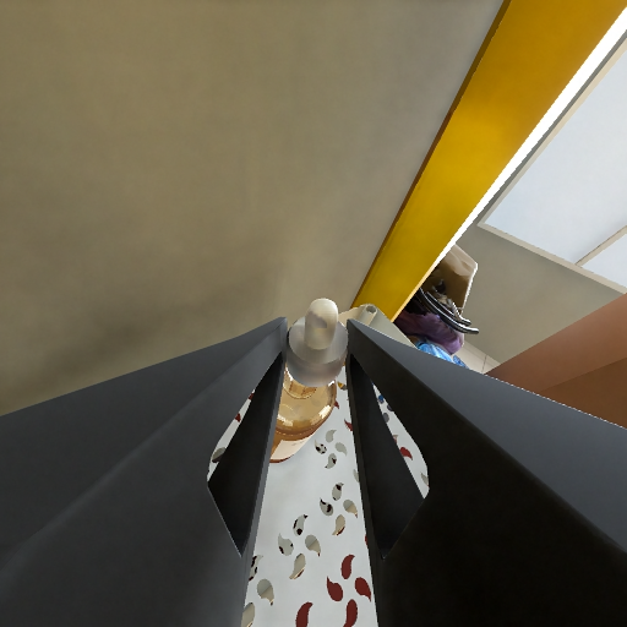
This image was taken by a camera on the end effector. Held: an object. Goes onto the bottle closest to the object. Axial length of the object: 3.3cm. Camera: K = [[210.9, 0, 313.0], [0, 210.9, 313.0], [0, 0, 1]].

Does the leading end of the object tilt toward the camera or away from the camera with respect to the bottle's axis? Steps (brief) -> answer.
Leading end at (314, 359)
30 mm back along its center line: (316, 314)
If it were straight, that would be at (334, 312)
The difference has a component of 7.2 px toward the camera
At about 2.21 px/mm, that's 7.2 / 2.21 = 3.3 mm
Its top leans asin(3.3 / 30) = 6° that way, so its leading end points away from the camera
=> away

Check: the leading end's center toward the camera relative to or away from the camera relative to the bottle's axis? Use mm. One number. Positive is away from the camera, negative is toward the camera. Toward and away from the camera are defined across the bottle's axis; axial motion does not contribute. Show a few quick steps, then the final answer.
Leading end at (314, 359), bottle at (305, 369)
Gap along the axis ≈ 22.4 mm
Pushed straight on, it lands at (305, 381)
Its miss has a component of 10.9 px toward the camera
Scale that way ≈ 1.79 px/mm
Offset = 10.9 / 1.79 = 6.1 mm
=> -6.1

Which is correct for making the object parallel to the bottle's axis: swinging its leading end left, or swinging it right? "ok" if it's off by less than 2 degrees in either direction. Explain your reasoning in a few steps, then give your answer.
Leading end at (314, 359)
30 mm back along its center line: (316, 314)
If it were straight, that would be at (334, 312)
The difference has a component of 15.7 px left
At about 3.11 px/mm, that's 15.7 / 3.11 = 5.0 mm
Its top leans asin(5.0 / 30) = 10° that way, so its leading end points right
=> left
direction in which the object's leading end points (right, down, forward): [-0.02, 0.64, 0.77]
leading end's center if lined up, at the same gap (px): (314, 346)
